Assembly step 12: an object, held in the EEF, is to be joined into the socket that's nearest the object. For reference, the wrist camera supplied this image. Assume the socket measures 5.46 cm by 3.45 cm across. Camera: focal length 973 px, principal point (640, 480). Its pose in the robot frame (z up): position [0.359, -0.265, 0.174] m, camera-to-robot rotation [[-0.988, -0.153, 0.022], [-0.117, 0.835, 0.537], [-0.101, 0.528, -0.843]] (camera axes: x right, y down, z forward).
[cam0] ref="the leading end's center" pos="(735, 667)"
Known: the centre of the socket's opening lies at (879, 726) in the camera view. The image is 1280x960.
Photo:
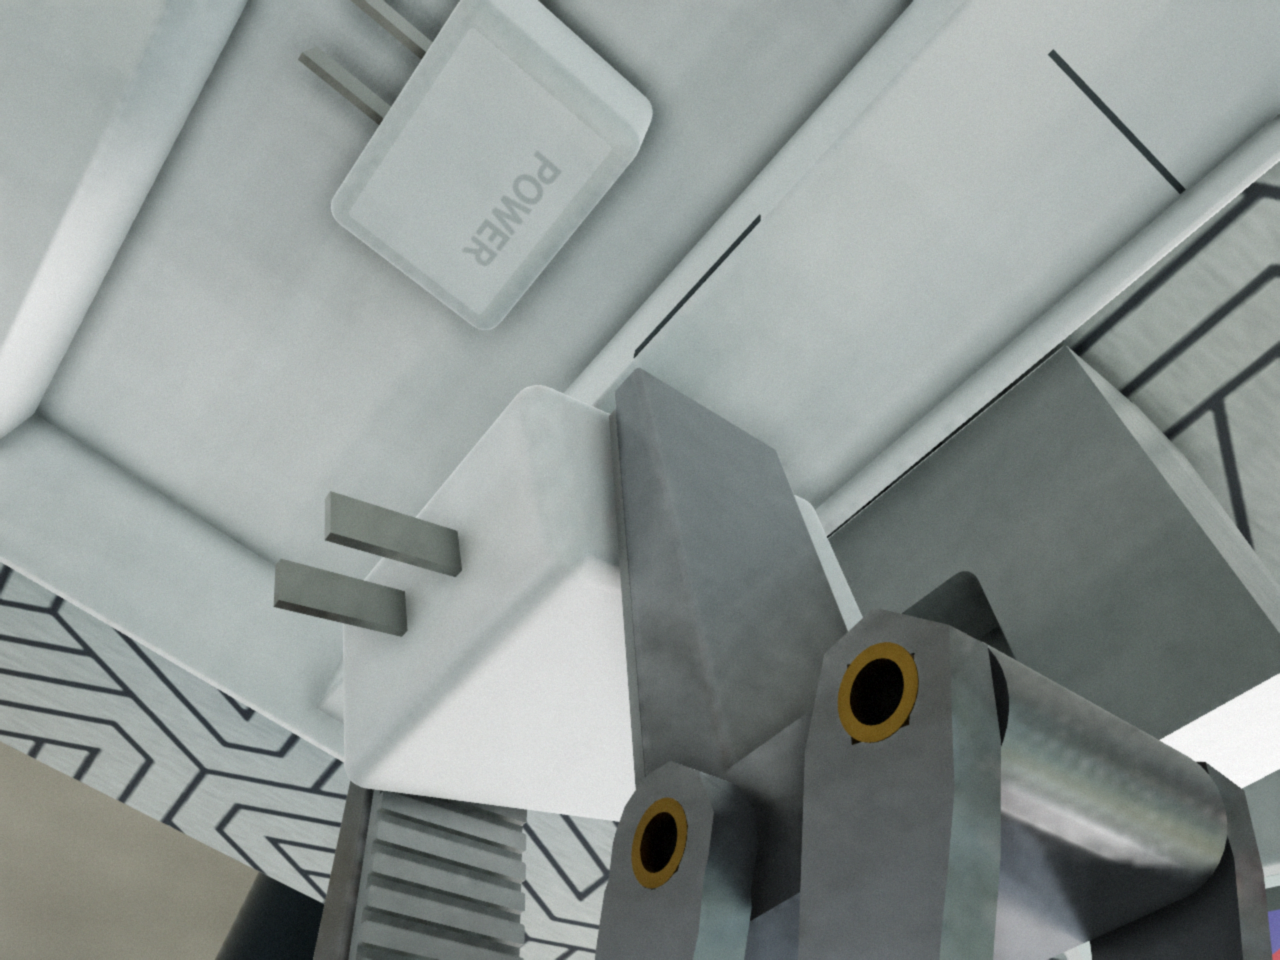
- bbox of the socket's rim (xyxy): [754, 563, 1050, 889]
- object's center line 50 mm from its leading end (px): (444, 588)
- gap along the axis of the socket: 37 mm
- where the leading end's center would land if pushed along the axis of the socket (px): (894, 742)
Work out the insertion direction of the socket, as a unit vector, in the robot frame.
[-0.82, 0.52, -0.25]
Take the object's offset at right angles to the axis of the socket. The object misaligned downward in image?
Yes
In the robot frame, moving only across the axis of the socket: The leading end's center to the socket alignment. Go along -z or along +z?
-z
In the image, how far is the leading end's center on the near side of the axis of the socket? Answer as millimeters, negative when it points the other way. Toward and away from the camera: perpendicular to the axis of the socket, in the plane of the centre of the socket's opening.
4
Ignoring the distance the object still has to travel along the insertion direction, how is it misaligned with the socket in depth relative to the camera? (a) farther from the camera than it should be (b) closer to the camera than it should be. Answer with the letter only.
b
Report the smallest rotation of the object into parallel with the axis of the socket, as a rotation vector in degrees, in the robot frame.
[5, 8, -1]
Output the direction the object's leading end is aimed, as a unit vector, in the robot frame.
[-0.79, 0.47, -0.40]
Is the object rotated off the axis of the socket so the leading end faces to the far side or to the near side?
far side
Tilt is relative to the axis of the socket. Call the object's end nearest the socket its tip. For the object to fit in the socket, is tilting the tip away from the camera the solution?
No
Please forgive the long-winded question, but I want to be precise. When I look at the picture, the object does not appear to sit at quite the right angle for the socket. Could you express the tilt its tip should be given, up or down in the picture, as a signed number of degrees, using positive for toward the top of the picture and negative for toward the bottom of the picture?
-7°
